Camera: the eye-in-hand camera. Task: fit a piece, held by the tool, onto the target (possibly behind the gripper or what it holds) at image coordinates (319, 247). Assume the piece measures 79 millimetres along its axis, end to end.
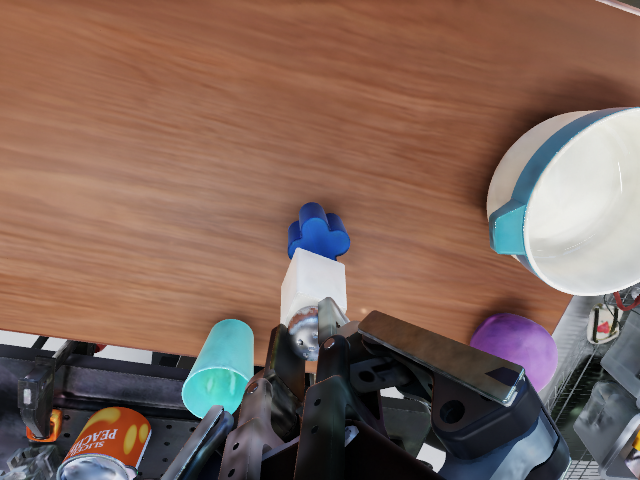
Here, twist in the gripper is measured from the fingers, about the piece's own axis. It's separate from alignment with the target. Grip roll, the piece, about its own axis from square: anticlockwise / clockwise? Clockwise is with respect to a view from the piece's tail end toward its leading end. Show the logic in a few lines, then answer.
Across its leading end, its midline runs from [288, 266] to [336, 283]
Square in the fingers, that would run from [298, 255] to [326, 294]
So it's rolled about 34° anticlockwise
Answer: anticlockwise
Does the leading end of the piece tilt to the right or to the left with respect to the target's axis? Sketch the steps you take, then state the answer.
Leading end at [312, 275]
50 mm back along its center line: [312, 314]
If it were straight, that would be at [318, 316]
The difference has a component of 5.8 px to the left
At about 1.84 px/mm, that's 5.8 / 1.84 = 3.2 mm
Its tail end leans asin(3.2 / 50) = 4° that way, so its leading end points to the right
Answer: right
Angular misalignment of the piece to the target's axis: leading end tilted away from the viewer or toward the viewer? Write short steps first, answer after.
Leading end at [312, 275]
50 mm back along its center line: [312, 314]
If it were straight, that would be at [318, 316]
The difference has a component of 3.1 px toward the viewer
At about 1.57 px/mm, that's 3.1 / 1.57 = 2.0 mm
Its tail end leans asin(2.0 / 50) = 2° that way, so its leading end points away from the viewer
Answer: away
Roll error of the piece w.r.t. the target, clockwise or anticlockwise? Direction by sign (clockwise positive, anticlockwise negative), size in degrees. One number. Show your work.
Across its leading end, its midline runs from [288, 266] to [336, 283]
Matched to the target, that would run from [290, 262] to [334, 287]
So it's rolled about 11° anticlockwise
Answer: -11
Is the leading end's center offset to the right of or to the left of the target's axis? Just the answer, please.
left
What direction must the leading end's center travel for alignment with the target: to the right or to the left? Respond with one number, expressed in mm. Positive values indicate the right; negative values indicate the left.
7.5
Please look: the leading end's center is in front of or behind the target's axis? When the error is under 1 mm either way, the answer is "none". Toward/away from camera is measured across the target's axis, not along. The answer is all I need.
behind
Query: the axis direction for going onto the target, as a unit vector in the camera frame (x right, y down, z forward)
[-0.08, -0.36, 0.93]
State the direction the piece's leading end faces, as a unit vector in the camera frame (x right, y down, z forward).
[-0.01, -0.33, 0.94]
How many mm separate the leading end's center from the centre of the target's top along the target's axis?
8.8 mm
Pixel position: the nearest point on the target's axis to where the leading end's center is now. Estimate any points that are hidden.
[320, 252]
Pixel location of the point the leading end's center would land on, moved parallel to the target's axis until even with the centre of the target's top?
[311, 269]
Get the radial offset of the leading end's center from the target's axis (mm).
17.2
